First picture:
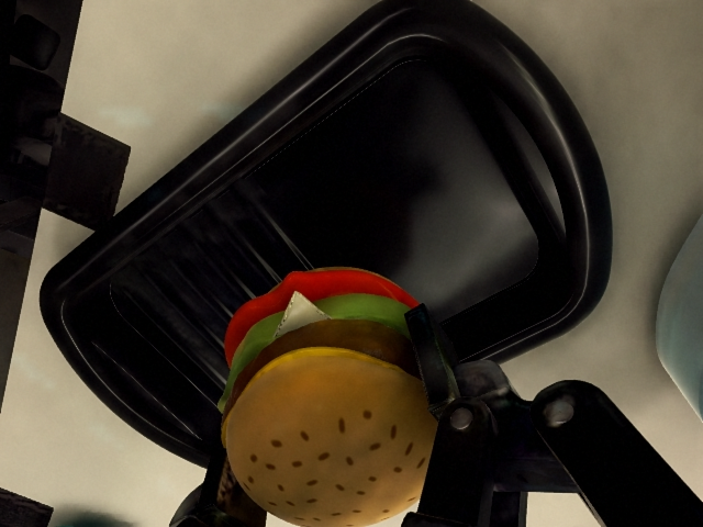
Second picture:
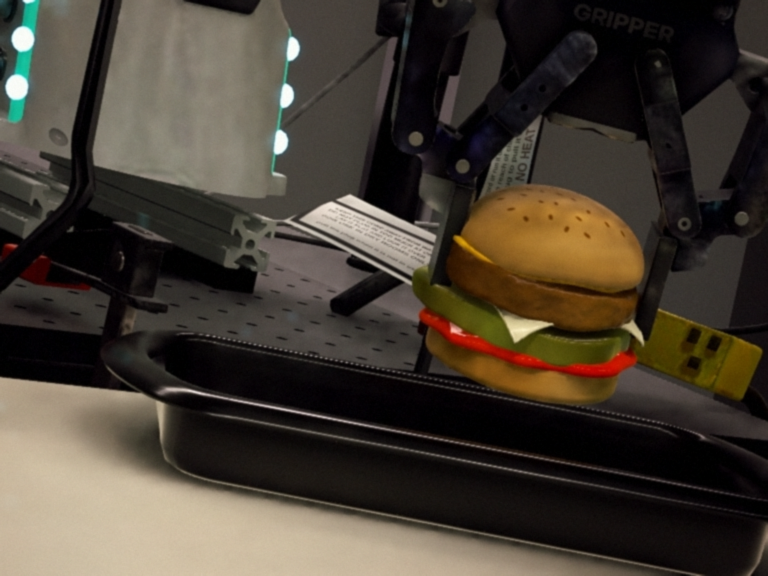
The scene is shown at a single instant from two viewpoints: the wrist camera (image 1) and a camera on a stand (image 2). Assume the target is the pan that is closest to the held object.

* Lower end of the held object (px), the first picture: (337, 338)
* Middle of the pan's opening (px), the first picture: (303, 307)
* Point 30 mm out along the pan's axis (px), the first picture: (289, 348)
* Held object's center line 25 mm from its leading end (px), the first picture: (339, 388)
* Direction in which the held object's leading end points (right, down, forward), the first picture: [-0.05, -0.54, 0.84]
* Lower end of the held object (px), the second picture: (518, 368)
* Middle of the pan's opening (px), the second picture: (463, 412)
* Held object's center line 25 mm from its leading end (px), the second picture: (536, 302)
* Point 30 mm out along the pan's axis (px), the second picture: (481, 330)
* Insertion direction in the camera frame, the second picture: [-0.21, 0.97, 0.10]
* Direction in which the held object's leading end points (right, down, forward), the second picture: [-0.24, 0.93, 0.28]
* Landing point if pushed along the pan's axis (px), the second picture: (505, 425)
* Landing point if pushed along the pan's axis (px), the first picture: (342, 310)
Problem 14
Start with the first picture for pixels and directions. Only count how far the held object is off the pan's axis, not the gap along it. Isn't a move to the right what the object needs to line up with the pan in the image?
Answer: No
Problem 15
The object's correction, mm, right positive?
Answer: -17.2 mm
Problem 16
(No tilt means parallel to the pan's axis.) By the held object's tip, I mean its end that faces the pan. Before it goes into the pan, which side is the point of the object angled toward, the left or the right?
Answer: It's angled toward the left.
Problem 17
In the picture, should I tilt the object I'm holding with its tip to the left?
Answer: No
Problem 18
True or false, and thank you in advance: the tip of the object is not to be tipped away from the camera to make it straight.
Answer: False
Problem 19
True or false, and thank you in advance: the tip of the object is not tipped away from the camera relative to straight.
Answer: True
